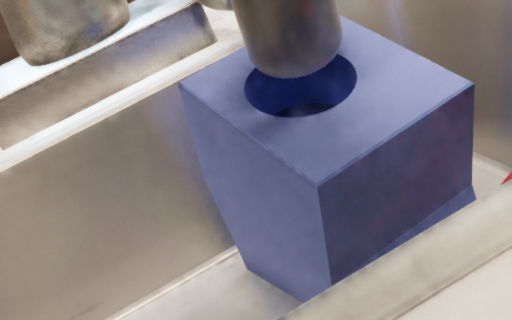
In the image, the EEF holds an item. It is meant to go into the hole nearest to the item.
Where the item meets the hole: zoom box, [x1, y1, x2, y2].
[200, 0, 410, 210]
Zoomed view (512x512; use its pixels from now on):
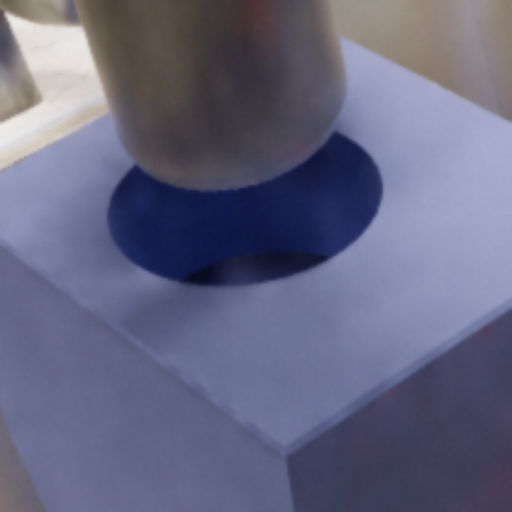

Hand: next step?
Swing the item's back end 5 degrees right and 6 degrees away from the camera, pivoting on its leading end. Shift the item 10.5 mm toward the camera. Then guide it straight in.
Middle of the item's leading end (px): [234, 114]
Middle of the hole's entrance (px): [243, 198]
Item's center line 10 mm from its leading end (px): [217, 50]
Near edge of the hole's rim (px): [256, 283]
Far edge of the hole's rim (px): [232, 122]
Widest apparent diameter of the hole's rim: 277 px
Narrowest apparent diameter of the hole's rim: 162 px
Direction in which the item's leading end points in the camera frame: [0.23, 0.65, 0.72]
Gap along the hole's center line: 5.0 mm
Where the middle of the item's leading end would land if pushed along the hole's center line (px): [239, 148]
